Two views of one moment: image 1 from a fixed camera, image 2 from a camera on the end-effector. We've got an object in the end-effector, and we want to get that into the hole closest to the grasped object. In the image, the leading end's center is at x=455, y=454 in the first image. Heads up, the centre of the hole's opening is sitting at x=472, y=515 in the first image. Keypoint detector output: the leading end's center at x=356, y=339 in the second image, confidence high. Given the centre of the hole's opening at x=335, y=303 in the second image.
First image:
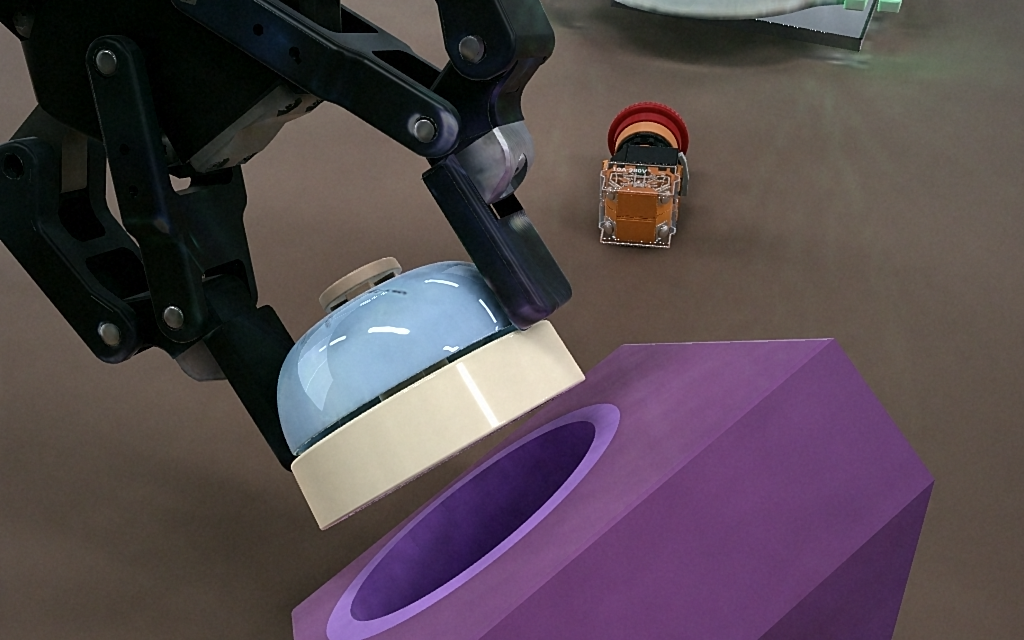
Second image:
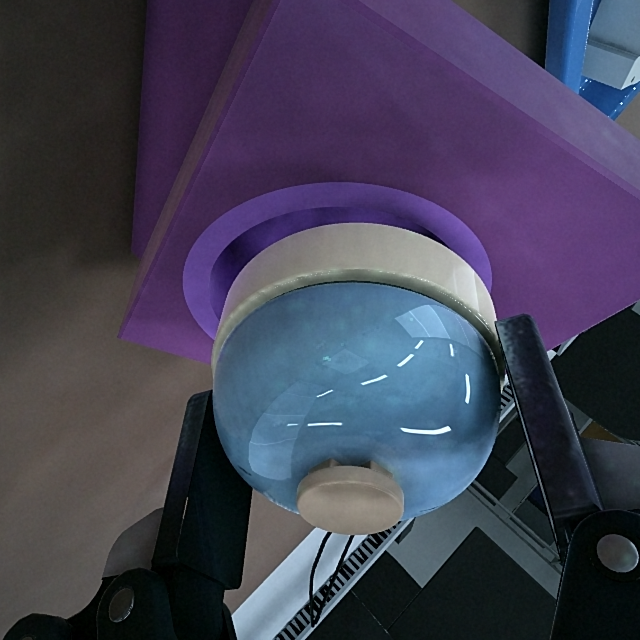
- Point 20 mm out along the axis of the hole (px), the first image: x=418, y=445
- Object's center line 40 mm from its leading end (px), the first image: x=368, y=298
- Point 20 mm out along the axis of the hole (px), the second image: x=336, y=367
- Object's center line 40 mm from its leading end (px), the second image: x=350, y=485
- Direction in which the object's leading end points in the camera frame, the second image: [0.08, -0.66, 0.75]
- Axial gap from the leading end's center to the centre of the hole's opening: 14 mm
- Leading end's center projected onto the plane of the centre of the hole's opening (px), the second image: x=354, y=296
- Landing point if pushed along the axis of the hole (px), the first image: x=492, y=502
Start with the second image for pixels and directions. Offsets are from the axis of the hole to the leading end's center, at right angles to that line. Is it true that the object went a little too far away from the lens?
No
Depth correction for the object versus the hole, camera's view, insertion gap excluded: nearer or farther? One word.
farther
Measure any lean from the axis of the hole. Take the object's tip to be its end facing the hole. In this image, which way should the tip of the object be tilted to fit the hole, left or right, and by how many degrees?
Left, 3 degrees
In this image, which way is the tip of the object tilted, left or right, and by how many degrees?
Right, 3 degrees
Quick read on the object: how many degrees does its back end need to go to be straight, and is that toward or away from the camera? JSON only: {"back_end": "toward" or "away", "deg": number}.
{"back_end": "away", "deg": 13}
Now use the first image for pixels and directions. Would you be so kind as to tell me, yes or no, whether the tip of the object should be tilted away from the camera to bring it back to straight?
Yes
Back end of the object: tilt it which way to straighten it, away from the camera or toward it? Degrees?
Toward the camera, 10°
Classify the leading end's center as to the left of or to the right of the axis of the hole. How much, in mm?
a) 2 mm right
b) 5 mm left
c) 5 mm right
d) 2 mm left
c
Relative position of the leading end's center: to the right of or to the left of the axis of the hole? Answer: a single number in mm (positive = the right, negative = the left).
5
